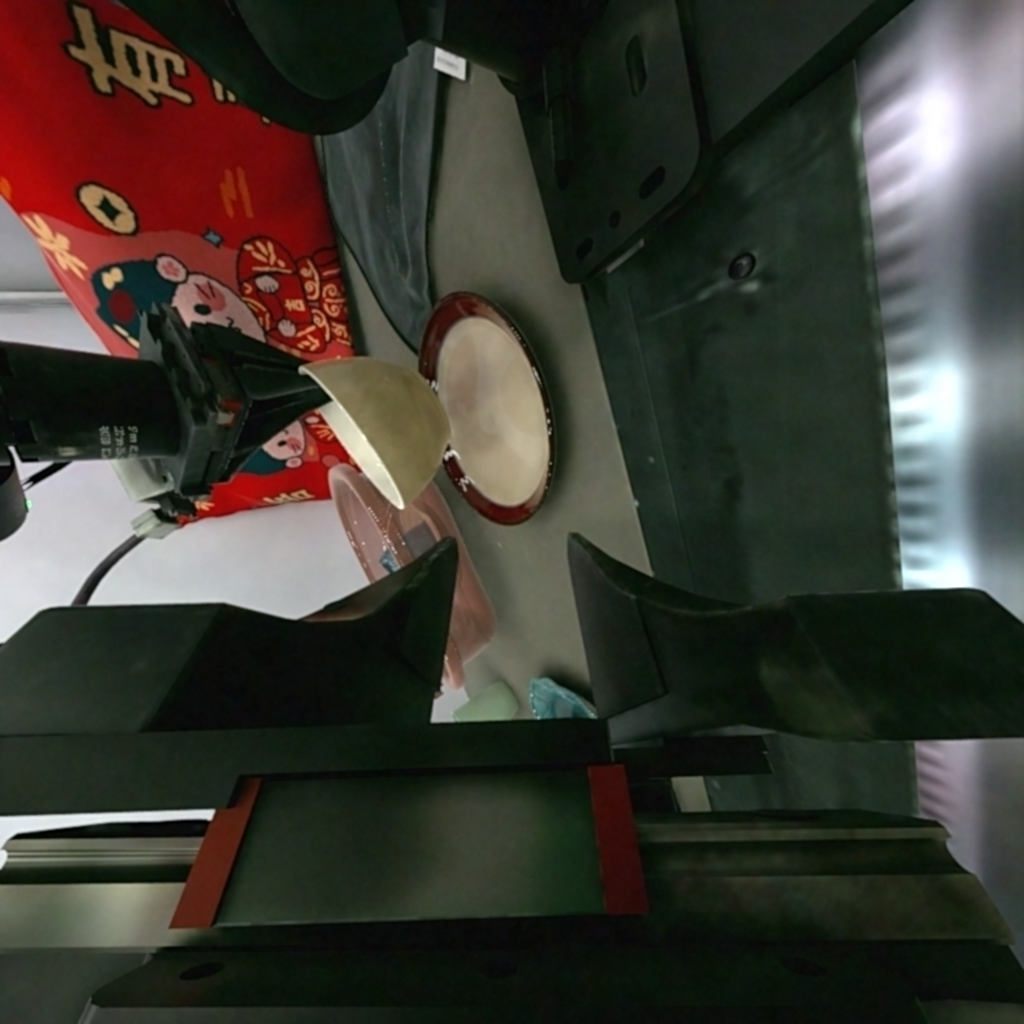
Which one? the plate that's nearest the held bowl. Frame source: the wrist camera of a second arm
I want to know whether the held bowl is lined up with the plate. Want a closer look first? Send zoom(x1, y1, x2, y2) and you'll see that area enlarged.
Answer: zoom(260, 180, 800, 720)
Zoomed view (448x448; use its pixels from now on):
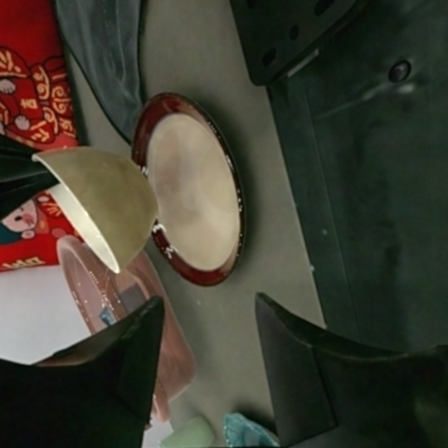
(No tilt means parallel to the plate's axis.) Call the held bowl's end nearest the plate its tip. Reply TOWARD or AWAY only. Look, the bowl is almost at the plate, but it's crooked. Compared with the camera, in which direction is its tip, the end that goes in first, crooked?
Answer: TOWARD
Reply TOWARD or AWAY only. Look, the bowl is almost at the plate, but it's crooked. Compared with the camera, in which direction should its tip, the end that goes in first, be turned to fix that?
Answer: AWAY
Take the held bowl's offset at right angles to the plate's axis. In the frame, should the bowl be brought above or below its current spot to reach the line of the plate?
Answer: Below
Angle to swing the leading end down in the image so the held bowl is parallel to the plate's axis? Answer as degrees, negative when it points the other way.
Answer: 15
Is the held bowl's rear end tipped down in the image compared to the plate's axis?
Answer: yes
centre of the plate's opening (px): (176, 203)
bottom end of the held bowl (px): (136, 187)
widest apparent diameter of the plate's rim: 193 px
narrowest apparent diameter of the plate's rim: 96 px
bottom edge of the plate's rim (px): (197, 284)
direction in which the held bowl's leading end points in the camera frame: [0.72, -0.59, 0.38]
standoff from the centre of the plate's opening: 38.7 mm
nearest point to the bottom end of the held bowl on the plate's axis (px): (145, 212)
